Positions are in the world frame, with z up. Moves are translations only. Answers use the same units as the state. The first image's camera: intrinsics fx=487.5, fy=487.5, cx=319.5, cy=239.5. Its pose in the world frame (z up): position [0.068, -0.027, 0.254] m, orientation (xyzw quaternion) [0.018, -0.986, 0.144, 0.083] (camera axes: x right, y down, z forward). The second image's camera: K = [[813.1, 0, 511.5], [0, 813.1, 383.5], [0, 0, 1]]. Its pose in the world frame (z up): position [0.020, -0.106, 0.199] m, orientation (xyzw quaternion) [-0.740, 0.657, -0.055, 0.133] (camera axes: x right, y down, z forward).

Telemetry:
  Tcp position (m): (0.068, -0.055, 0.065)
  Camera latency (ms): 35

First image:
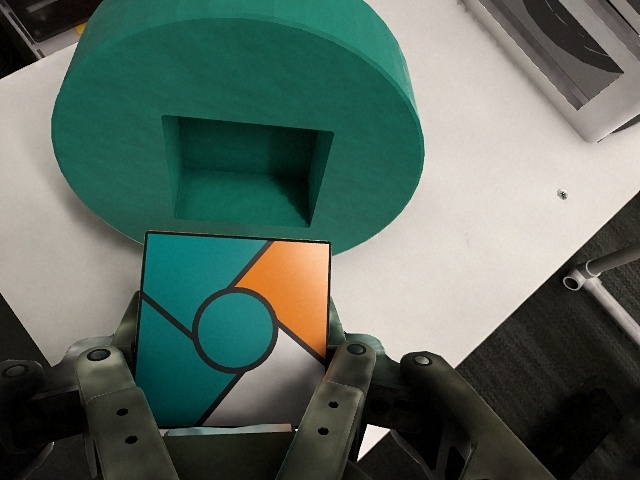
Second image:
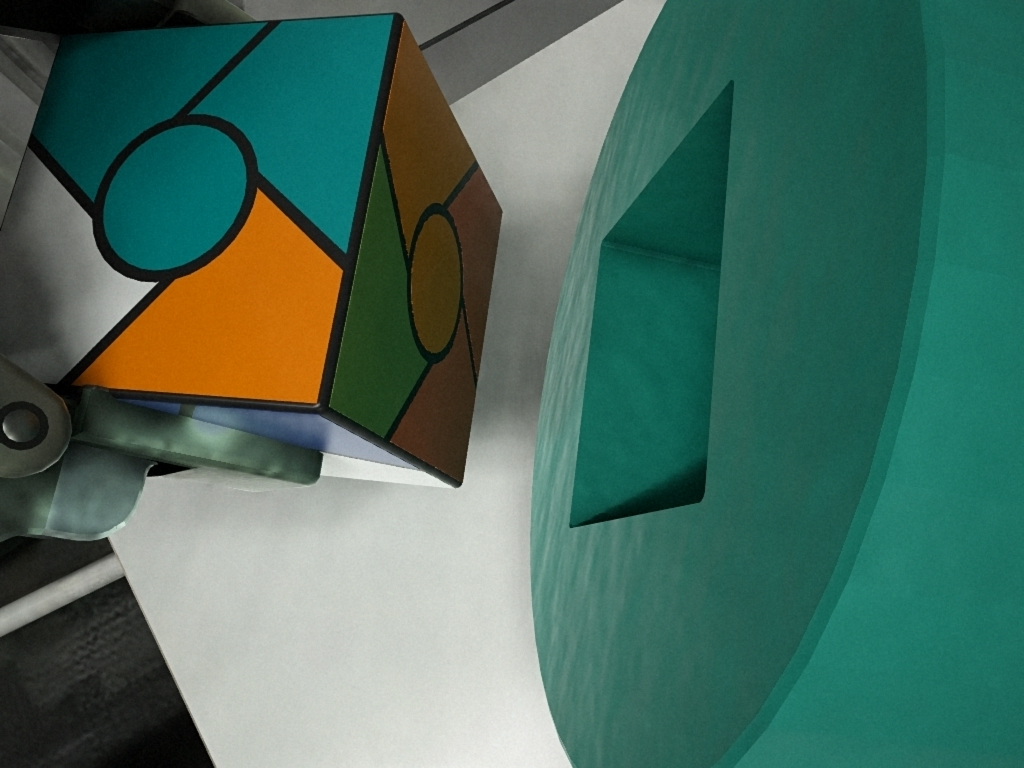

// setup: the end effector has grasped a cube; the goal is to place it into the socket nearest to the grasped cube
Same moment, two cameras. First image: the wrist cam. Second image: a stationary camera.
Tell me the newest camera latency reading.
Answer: 35 ms
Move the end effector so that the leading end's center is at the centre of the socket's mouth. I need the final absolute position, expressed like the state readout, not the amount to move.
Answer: (0.067, -0.088, 0.051)
